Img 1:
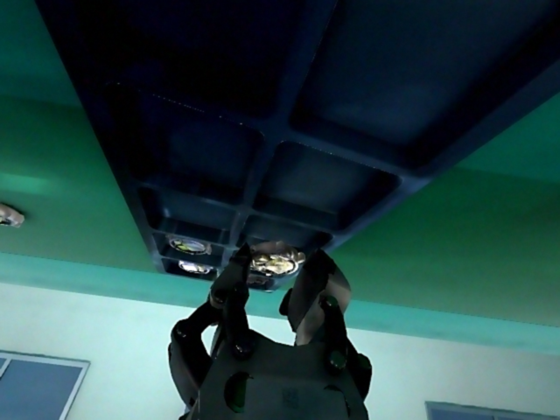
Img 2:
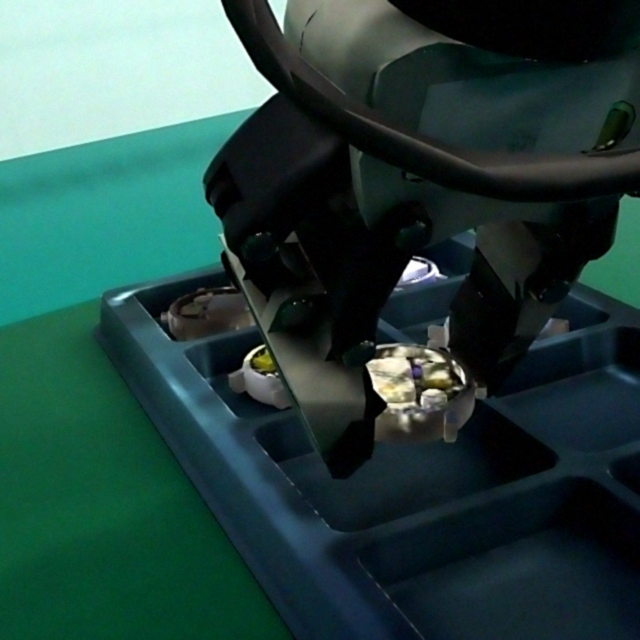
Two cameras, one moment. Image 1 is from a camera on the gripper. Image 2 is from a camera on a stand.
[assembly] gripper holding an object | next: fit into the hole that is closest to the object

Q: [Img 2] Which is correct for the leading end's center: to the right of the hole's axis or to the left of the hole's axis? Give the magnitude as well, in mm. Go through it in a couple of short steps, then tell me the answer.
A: Leading end at (402, 408), hole at (398, 444)
Gap along the axis ≈ 9.7 mm
Pushed straight in, it lands at (404, 440)
Its miss has a component of 6.6 px right
Scale that way ≈ 3.78 px/mm
Offset = 6.6 / 3.78 = 1.7 mm
So: 1.7 mm right

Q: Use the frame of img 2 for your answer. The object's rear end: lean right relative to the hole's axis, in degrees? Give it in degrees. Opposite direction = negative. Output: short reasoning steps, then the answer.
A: Leading end at (402, 408)
10 mm back along its center line: (403, 375)
If it were straight, that would be at (400, 373)
The difference has a component of 2.9 px right
At about 3.88 px/mm, that's 2.9 / 3.88 = 0.7 mm
Its rear end leans asin(0.7 / 10) = 4° that way, so its leading end points left
So: +4

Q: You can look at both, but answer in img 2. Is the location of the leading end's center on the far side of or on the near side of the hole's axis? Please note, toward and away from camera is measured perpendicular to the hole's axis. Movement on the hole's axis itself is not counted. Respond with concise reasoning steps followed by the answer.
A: Img 2: leading end at (402, 408), hole at (398, 444)
Img 1: leading end at (275, 253), hole at (280, 241)
Let g be the gap along the axis, d the offset away from img 2's camera, and s the offset to the right in img 2
s ≈ 1.7 mm
In img 2 it looks 9.4 mm out along the axis: 0.87 g + 0.49 d = 9.4
In img 1 it looks -2.7 mm across the axis (right is positive): -0.66 d - 0.75 s = -2.7
Solving: g = 9.6 mm, d = 2.2 mm
So: Far side

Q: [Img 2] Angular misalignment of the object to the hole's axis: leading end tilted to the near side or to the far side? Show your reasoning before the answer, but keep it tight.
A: If it were straight, the object would be seen about 63° from end-on
It's seen about 58° from end-on
Its rear end leans 63 - 58 = 5° to the near side, so its leading end points to the far side
So: Far side
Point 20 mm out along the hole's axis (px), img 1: (277, 266)
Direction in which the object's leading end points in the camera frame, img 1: [0.09, -0.77, 0.63]
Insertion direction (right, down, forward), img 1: [0.10, -0.84, 0.53]
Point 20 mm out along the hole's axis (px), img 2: (393, 376)
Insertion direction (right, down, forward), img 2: [0.09, 0.92, 0.37]
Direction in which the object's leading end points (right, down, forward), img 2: [0.01, 0.89, 0.46]
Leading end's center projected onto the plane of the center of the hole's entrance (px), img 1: (276, 241)
